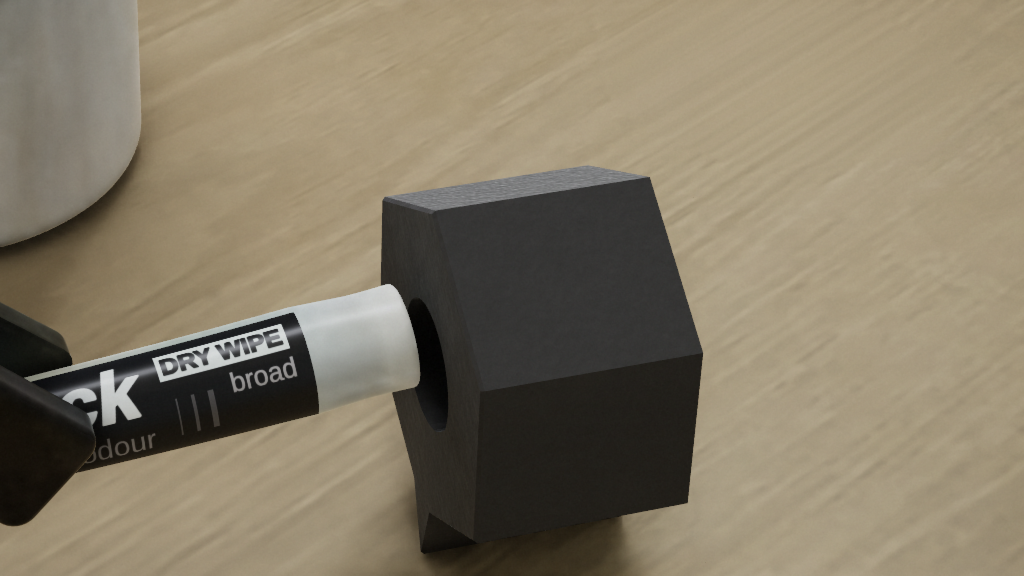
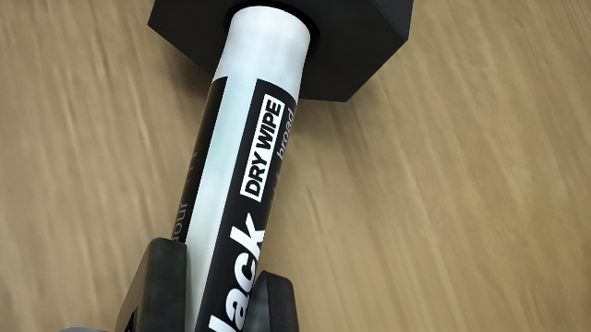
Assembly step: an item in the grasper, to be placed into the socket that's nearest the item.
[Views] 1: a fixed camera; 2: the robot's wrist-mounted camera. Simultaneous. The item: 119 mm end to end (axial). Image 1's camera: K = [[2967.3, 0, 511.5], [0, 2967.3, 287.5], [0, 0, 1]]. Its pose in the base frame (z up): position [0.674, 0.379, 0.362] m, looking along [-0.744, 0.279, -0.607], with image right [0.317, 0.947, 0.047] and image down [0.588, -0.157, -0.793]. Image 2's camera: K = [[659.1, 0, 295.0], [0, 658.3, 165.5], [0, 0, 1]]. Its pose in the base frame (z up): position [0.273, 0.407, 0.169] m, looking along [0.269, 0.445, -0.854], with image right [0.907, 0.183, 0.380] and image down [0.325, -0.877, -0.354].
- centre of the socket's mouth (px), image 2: (271, 33)
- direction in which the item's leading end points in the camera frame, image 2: [0.20, -0.91, 0.37]
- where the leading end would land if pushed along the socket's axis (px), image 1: (424, 332)
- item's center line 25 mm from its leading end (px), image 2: (246, 125)
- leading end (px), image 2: (271, 29)
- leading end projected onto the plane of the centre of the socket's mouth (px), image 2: (274, 17)
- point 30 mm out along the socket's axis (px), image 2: (244, 140)
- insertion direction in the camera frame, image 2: [0.18, -0.88, 0.45]

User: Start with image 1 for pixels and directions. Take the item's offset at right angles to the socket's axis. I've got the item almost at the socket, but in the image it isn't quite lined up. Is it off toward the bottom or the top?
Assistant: top

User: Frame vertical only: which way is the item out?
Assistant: Toward the top

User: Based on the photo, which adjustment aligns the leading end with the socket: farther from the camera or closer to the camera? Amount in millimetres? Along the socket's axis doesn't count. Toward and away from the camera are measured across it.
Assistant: 2.7 mm farther

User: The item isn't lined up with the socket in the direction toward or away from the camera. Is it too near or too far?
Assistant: Too near
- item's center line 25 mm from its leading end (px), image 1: (262, 371)
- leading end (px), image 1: (404, 335)

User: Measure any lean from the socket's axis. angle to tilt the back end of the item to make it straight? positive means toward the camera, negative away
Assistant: +2°

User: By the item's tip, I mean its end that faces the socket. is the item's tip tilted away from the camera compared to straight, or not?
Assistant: no
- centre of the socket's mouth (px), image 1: (426, 366)
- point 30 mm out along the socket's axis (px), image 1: (256, 395)
